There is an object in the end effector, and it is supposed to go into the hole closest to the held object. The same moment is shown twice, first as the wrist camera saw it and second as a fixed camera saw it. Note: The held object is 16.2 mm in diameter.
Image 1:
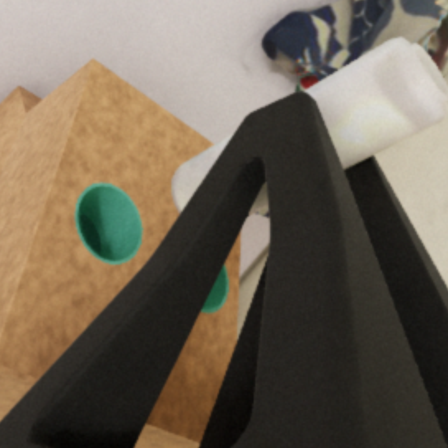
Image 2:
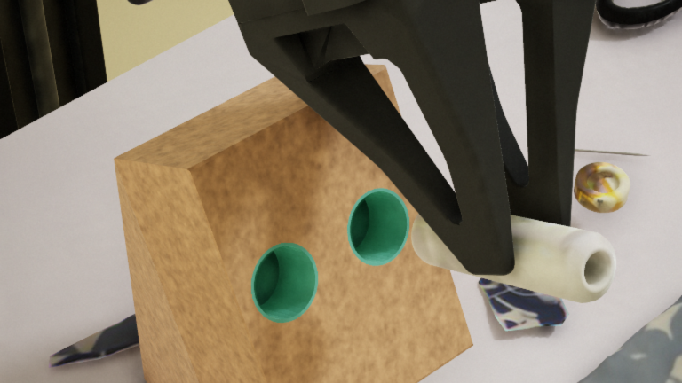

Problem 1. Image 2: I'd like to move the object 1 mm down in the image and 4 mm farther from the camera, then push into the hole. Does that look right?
No. Swing the object's rear end 2° up in the image, pivoting on its leading end. Then make that move, and push it straight in.
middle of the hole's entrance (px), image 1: [110, 222]
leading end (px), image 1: [191, 201]
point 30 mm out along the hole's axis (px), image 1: [193, 177]
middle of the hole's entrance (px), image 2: [378, 227]
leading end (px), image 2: [430, 231]
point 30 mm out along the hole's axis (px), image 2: [451, 239]
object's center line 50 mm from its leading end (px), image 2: [571, 263]
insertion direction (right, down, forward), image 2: [-0.59, -0.09, 0.80]
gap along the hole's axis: 27 mm
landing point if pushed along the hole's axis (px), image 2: [366, 220]
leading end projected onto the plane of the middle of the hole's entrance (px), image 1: [117, 239]
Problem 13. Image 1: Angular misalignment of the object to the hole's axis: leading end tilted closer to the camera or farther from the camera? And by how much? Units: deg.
closer, 2°
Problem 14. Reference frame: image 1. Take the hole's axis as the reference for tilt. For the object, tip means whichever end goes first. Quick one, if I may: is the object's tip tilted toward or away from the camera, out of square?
Toward
